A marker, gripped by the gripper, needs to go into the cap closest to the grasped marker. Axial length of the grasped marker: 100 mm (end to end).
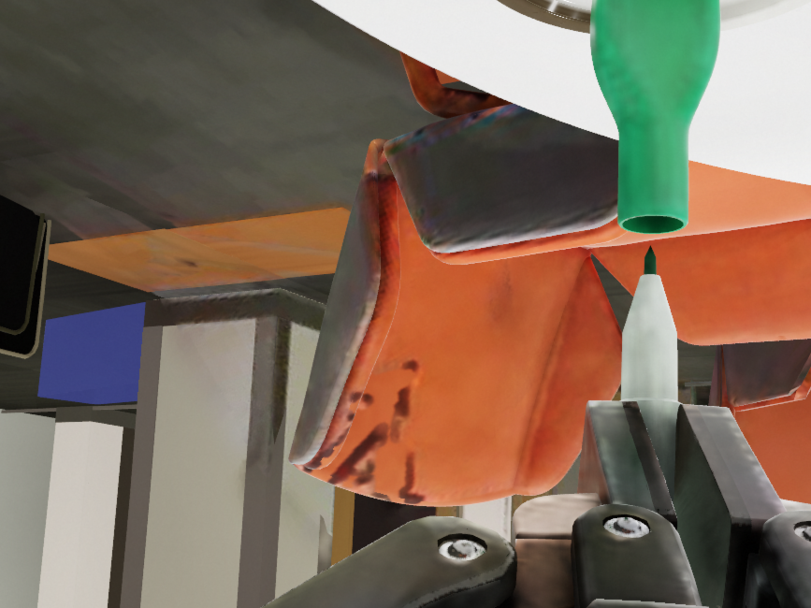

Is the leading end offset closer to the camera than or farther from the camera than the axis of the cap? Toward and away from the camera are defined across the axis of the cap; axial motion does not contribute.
farther
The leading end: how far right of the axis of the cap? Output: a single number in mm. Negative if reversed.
-0.3
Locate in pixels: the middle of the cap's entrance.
[652, 224]
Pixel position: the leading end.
[650, 244]
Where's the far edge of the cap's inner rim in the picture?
[652, 233]
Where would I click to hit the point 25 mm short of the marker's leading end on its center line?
[649, 404]
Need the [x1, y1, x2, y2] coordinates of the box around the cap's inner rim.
[622, 215, 683, 233]
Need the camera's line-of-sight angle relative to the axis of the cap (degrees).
73 degrees
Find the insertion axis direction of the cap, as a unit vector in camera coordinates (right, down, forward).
[0.04, -0.98, 0.19]
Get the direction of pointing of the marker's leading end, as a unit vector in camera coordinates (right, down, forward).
[0.04, -0.98, 0.18]
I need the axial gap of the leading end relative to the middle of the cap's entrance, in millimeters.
2.7 mm
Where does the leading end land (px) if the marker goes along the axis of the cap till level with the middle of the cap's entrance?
[650, 228]
